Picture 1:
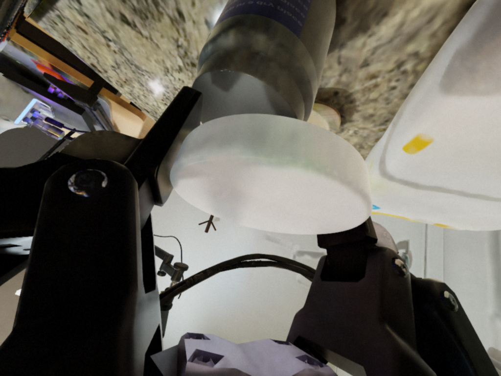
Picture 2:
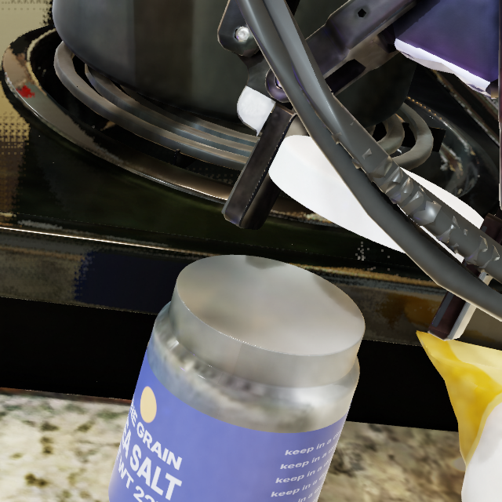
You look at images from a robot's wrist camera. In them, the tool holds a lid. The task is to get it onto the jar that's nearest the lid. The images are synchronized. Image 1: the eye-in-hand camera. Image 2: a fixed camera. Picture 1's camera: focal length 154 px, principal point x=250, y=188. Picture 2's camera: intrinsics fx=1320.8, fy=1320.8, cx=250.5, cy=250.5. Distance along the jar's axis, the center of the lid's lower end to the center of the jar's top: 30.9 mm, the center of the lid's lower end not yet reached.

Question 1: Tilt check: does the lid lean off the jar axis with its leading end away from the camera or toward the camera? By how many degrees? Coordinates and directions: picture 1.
Away, 11 deg

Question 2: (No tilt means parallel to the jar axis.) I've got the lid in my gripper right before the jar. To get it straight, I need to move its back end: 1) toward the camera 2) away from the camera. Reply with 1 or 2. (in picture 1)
2

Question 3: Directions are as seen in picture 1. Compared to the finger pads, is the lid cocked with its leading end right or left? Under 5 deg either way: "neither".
neither

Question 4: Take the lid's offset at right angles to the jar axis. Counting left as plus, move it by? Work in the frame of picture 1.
18.5 mm

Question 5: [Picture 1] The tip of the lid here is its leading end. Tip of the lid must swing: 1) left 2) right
2

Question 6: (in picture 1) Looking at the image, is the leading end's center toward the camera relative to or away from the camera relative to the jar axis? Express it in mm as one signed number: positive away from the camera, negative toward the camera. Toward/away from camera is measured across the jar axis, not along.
-14.3

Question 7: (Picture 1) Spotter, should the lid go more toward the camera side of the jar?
No
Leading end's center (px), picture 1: x=265, y=185
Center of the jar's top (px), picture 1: x=243, y=126
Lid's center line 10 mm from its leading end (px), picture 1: x=260, y=209
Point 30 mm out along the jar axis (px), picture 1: x=222, y=177
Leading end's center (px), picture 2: x=370, y=214
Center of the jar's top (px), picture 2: x=271, y=300
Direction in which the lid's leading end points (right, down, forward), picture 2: [-0.38, 0.89, 0.26]
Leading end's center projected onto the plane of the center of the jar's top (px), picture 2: x=341, y=305
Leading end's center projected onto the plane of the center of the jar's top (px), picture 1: x=285, y=122
